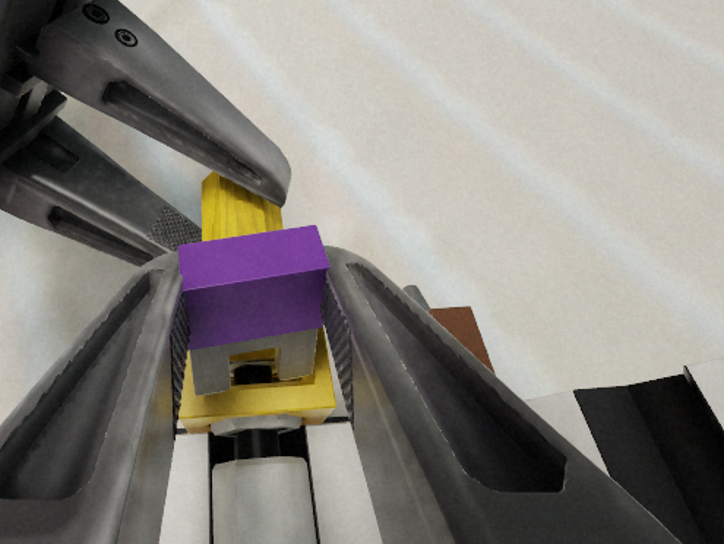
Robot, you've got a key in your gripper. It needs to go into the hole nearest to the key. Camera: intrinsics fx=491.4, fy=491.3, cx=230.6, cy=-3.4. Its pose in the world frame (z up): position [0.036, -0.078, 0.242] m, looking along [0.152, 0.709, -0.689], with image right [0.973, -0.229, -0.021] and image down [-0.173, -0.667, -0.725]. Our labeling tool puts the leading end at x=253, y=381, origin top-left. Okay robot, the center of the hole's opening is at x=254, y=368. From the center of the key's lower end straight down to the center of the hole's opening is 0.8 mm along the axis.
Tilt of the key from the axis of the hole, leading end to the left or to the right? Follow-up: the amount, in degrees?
right, 0.2°

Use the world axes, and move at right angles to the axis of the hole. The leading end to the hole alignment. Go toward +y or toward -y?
+y

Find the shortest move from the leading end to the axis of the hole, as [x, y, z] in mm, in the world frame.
[0.8, 2.1, 0.0]

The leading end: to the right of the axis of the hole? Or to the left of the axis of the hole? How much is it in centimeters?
left, 0.03 cm

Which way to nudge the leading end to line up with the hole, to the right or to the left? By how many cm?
right, 0.03 cm

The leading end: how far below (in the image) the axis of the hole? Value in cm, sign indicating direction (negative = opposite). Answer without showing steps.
0.22

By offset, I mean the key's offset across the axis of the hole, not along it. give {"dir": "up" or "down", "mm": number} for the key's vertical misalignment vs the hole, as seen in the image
{"dir": "down", "mm": 2.2}

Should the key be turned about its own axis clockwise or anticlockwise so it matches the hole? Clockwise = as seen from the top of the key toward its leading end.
clockwise

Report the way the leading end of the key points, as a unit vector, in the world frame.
[-0.05, -0.24, -0.97]

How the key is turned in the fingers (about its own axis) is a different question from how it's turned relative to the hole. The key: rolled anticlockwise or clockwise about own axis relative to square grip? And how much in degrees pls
anticlockwise, 7.9°

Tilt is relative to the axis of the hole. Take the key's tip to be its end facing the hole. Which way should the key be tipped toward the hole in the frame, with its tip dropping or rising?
rising

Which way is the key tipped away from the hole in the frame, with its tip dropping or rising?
dropping

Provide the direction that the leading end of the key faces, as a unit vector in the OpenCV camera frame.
[0.02, 0.87, 0.49]

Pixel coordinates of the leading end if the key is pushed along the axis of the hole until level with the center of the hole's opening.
x=253, y=382

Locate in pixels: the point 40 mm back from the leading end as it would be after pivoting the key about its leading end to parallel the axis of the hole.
x=255, y=331

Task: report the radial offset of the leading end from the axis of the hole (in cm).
0.22 cm
